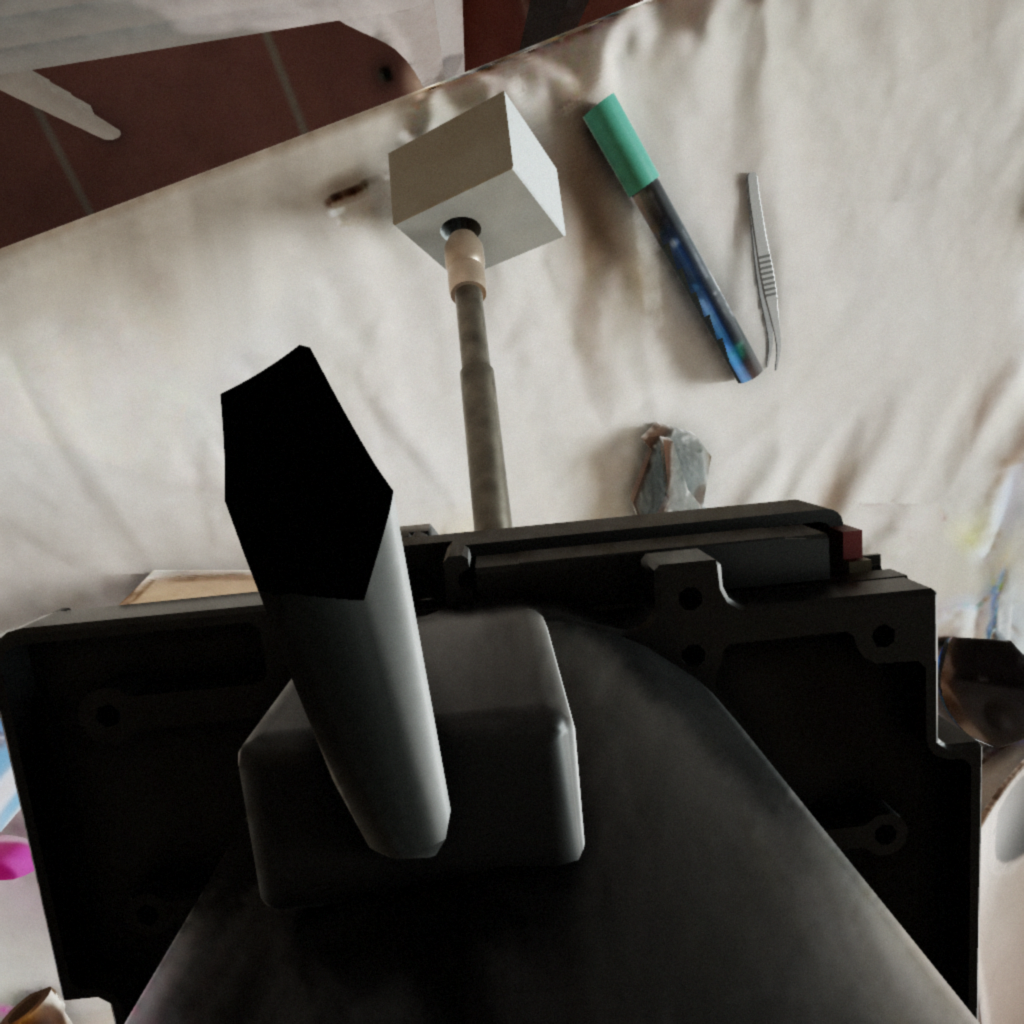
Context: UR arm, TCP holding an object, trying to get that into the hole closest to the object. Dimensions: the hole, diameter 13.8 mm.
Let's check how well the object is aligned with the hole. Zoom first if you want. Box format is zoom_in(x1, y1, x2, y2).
zoom_in(390, 190, 610, 410)
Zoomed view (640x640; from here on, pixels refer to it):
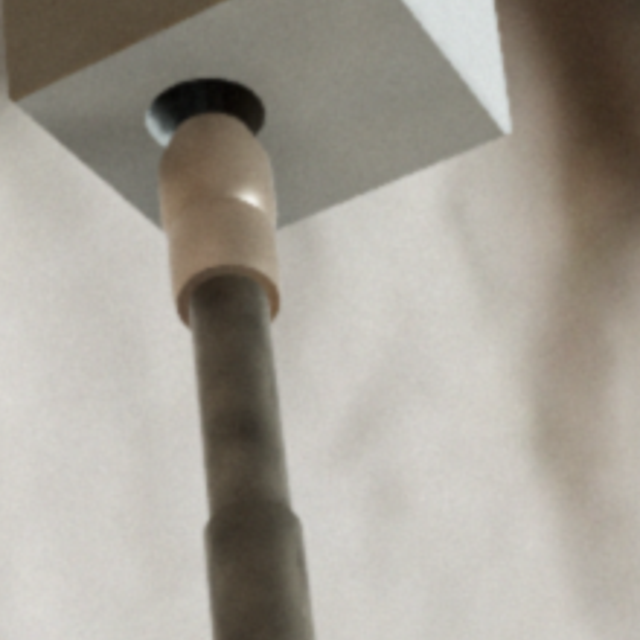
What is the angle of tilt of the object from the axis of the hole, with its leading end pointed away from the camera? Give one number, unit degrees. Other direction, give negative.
13
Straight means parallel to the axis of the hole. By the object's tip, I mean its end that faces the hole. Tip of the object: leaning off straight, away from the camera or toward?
Away
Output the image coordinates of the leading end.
(211, 141)
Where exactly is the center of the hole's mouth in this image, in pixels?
(205, 118)
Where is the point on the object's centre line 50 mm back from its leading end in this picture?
(246, 475)
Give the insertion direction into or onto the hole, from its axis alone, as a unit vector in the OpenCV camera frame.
[-0.10, -0.97, 0.24]
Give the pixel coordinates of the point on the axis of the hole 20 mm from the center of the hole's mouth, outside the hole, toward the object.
(220, 269)
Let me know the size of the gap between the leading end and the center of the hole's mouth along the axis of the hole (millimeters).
2.9 mm
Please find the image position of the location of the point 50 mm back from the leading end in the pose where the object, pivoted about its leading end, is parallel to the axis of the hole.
(248, 534)
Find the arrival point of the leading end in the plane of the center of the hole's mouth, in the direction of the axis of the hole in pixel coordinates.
(209, 119)
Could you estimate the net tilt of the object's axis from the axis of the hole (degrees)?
13°
